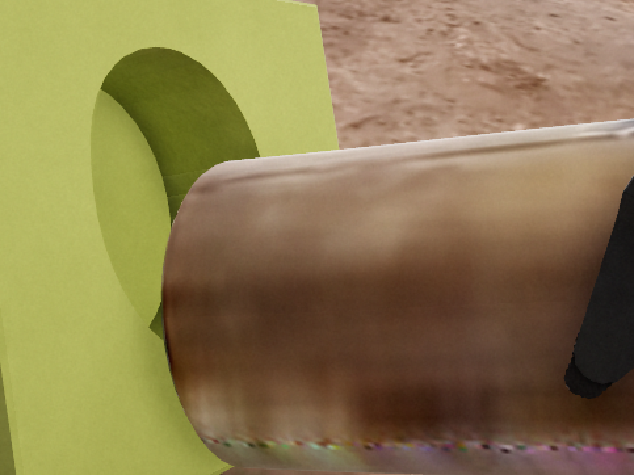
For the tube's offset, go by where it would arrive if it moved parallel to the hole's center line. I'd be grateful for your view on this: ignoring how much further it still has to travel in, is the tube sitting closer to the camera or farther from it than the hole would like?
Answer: farther
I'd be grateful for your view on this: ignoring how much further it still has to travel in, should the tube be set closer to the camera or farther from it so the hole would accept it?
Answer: closer
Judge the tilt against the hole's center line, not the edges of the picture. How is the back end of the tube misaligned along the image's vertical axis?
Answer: Tilted down
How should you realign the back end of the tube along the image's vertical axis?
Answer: Tilt it up
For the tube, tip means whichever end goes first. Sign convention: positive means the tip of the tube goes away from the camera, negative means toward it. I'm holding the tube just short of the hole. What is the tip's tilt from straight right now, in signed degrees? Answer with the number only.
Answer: -1.8
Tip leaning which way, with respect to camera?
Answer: Toward the camera.
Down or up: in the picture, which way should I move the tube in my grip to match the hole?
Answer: up
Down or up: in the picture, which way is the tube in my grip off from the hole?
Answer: down
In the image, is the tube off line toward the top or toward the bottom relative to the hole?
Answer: Toward the bottom
